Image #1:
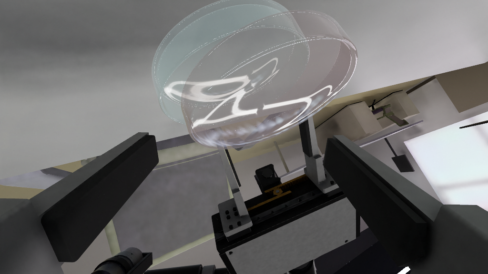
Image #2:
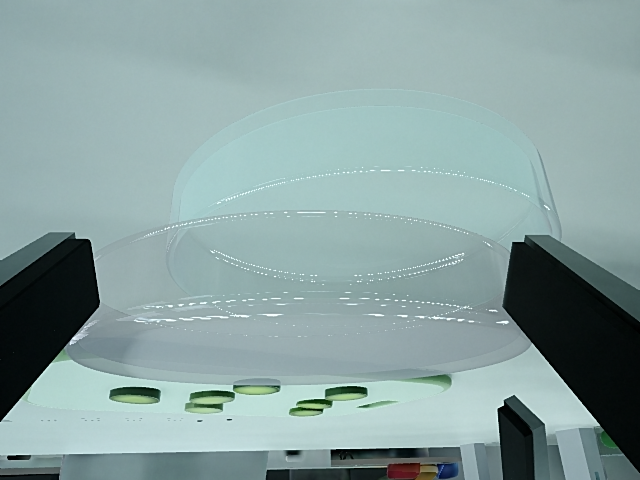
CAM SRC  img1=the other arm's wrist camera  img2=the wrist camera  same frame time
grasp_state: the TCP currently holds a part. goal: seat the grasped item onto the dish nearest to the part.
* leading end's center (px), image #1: [263, 89]
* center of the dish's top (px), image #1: [238, 90]
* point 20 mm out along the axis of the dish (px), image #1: [249, 117]
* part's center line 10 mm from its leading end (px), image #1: [269, 102]
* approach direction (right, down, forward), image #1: [-0.35, -0.89, 0.27]
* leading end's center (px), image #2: [302, 297]
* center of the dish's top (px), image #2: [359, 275]
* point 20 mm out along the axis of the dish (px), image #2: [365, 351]
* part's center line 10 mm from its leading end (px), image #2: [303, 336]
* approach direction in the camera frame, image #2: [-0.03, -0.89, 0.44]
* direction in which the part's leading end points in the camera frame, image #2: [-0.03, -0.93, 0.37]
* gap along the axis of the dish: 0.0054 m
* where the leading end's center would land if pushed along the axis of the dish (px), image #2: [302, 277]
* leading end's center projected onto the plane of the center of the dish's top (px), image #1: [260, 83]
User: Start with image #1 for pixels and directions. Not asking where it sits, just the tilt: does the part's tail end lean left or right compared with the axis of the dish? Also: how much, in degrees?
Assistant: 1.5 degrees right
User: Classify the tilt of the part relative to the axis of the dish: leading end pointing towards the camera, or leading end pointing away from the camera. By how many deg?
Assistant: 4.3 degrees away
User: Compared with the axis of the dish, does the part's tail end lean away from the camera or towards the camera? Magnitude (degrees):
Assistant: 4.3 degrees towards
